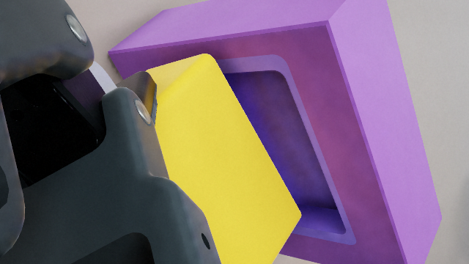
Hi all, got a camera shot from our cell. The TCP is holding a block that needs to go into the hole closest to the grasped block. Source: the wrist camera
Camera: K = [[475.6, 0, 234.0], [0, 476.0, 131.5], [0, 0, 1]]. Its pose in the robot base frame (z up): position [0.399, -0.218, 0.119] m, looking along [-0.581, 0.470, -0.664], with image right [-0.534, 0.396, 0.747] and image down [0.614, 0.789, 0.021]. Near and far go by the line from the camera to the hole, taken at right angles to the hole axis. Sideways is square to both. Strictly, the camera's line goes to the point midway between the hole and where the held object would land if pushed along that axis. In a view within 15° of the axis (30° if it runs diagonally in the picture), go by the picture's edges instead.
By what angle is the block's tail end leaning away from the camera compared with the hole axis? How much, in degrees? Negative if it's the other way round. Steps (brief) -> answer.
If it were straight, the block would be seen about 56° from end-on
It's seen about 54° from end-on
Its tail end leans 56 - 54 = 2° towards the camera, so its leading end points away from the camera
=> -2

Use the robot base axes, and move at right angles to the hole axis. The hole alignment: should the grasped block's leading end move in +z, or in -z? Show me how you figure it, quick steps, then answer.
Move right ≈ 14.8 mm, along [0.00, 0.78, 0.63]
Move away from the camera ≈ -4.2 mm, along [0.00, 0.63, -0.78]
z: 14.8 × 0.63 + -4.2 × -0.78 = 12.6 mm
=> +z

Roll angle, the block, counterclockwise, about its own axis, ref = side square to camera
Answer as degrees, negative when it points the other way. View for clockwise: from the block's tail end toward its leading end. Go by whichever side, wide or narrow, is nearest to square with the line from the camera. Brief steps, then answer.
Across its leading end, its midline runs from (174, 61) to (268, 216)
Square to the camera, that would run from (150, 81) to (300, 208)
So it's rolled about 30° clockwise
=> -30

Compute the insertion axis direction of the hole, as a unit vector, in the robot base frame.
[-1.00, 0.00, 0.00]

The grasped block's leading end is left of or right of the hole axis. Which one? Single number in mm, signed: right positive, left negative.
-14.8

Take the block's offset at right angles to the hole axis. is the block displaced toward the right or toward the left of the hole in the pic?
toward the left

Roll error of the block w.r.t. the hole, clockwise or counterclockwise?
Counterclockwise

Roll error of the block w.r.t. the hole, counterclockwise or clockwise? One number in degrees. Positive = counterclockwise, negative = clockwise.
6

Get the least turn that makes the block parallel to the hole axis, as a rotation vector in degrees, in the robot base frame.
[0, 2, 1]

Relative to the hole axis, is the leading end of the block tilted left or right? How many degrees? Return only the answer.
Left, 1°

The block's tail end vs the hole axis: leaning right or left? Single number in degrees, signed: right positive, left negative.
1

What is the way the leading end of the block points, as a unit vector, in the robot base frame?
[-1.00, 0.02, -0.04]
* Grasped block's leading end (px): (225, 145)
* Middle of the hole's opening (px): (275, 158)
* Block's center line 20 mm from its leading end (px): (189, 187)
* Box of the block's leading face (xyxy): [143, 50, 305, 218]
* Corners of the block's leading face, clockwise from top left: (143, 70), (211, 50), (305, 218), (235, 214)
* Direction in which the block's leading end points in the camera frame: [0.51, -0.60, 0.61]
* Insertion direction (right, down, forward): [0.53, -0.61, 0.58]
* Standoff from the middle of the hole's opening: 5.2 mm
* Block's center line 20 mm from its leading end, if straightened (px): (187, 188)
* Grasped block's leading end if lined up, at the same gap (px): (266, 169)
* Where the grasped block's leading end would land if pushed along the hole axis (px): (233, 134)
